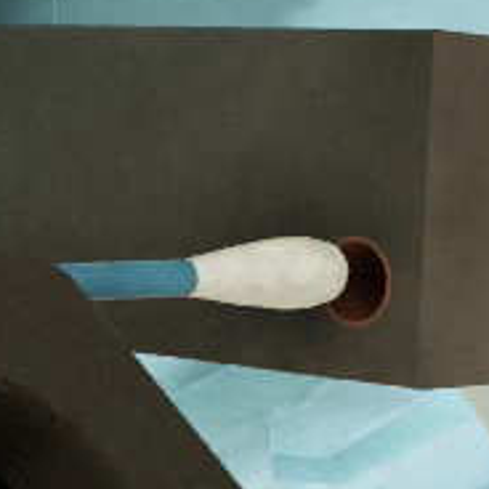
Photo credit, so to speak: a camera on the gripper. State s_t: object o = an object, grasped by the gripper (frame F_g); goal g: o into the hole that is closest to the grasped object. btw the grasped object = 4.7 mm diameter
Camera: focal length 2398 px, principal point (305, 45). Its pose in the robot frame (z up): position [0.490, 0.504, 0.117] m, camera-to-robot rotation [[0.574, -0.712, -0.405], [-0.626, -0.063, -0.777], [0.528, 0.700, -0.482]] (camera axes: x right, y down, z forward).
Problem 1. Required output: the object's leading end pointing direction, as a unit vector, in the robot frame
[0.07, -1.00, 0.04]
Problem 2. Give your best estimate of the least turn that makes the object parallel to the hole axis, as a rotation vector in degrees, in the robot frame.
[2, 0, -4]
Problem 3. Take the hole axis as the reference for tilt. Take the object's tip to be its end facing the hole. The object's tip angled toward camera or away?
toward
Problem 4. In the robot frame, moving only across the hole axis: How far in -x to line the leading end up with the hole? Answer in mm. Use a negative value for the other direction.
1
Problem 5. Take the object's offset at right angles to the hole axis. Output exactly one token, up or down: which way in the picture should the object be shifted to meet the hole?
down
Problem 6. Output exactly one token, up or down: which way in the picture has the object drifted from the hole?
up
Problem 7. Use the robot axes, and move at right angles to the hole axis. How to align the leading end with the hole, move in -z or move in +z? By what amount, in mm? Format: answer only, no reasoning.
1 mm +z
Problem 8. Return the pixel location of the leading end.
(339, 271)
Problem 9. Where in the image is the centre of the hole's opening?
(354, 281)
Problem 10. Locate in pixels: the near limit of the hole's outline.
(387, 280)
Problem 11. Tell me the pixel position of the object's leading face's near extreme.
(361, 270)
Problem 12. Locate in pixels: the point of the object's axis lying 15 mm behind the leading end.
(179, 277)
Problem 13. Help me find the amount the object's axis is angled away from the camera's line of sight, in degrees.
42.4
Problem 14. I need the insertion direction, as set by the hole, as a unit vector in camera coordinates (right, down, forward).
[0.63, 0.06, 0.78]
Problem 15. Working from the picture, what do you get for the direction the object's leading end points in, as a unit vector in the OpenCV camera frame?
[0.68, 0.04, 0.73]
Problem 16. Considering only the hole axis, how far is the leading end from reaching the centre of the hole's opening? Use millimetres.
2 mm
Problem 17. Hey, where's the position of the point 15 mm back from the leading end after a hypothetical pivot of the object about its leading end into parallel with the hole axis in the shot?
(193, 273)
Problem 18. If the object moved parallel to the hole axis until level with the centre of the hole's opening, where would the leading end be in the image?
(354, 270)
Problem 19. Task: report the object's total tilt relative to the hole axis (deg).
4.6
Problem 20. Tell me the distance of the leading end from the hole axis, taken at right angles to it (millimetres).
1
